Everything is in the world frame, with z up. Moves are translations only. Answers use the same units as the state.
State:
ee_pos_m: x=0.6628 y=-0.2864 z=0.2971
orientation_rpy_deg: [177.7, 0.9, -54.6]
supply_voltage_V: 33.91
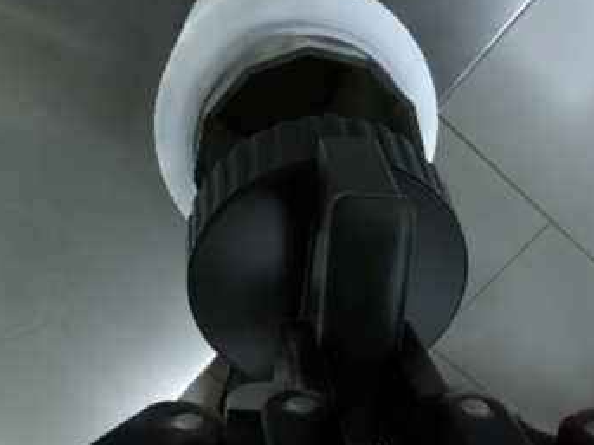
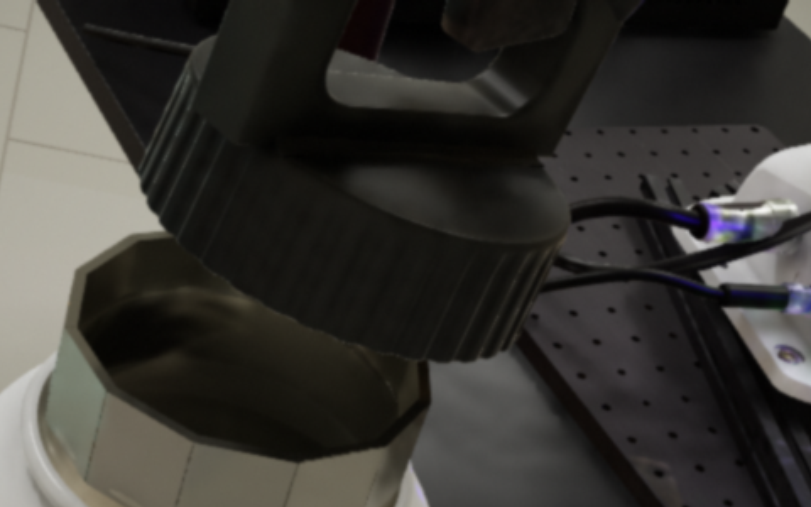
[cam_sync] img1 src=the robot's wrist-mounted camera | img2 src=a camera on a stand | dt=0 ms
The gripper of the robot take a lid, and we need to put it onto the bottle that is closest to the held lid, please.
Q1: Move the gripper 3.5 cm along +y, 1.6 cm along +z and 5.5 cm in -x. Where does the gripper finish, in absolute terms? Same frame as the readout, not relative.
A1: x=0.6078 y=-0.2514 z=0.3131
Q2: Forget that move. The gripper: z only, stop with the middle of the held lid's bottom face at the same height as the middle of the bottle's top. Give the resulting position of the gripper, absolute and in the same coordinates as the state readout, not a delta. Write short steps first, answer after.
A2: Now at x=0.6628 y=-0.2864 z=0.2971
Move by x=0.0000 y=0.0000 z=-0.0133
x: 0.6628 + 0.0000 = 0.6628
y: -0.2864 + 0.0000 = -0.2864
z: 0.2971 - 0.0133 = 0.2838
Answer: x=0.6628 y=-0.2864 z=0.2838
